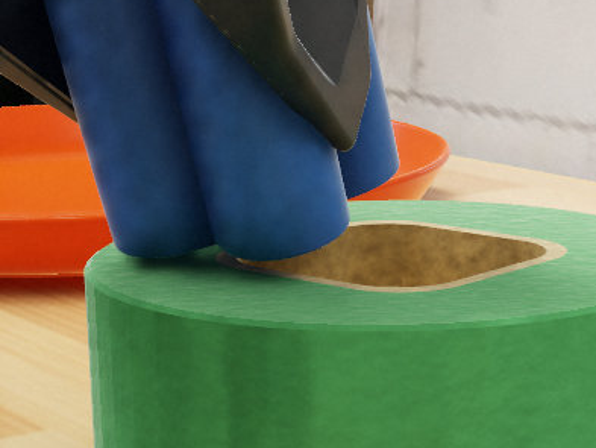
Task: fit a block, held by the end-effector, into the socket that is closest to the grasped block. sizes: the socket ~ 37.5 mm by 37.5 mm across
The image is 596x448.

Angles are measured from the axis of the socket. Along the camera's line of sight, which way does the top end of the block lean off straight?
Toward the camera
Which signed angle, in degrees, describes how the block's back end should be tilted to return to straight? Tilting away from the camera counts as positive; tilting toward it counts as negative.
+14°
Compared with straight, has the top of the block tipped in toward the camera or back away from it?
It has tipped 14 degrees in toward the camera.
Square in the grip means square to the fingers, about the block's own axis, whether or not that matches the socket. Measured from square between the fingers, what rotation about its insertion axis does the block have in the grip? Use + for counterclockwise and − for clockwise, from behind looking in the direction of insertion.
3°
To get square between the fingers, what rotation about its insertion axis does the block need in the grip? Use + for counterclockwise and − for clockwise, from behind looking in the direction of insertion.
-3°
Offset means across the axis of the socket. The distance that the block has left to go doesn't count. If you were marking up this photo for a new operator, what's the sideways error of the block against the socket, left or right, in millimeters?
Left, 19 mm
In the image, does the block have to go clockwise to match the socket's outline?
Yes.
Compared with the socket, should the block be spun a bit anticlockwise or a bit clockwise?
clockwise
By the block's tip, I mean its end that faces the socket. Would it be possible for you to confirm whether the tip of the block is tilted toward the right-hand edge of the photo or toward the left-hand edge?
It is tilted toward the right-hand edge.
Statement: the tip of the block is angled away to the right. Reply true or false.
true
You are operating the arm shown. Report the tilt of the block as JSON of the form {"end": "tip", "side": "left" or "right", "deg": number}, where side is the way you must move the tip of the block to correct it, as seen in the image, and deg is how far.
{"end": "tip", "side": "left", "deg": 10}
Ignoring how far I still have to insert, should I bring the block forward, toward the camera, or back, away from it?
I should bring it forward.
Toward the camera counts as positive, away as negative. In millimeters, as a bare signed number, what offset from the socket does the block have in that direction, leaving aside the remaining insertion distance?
-4
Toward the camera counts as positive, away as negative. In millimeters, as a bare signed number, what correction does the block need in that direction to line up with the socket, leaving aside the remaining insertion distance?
4
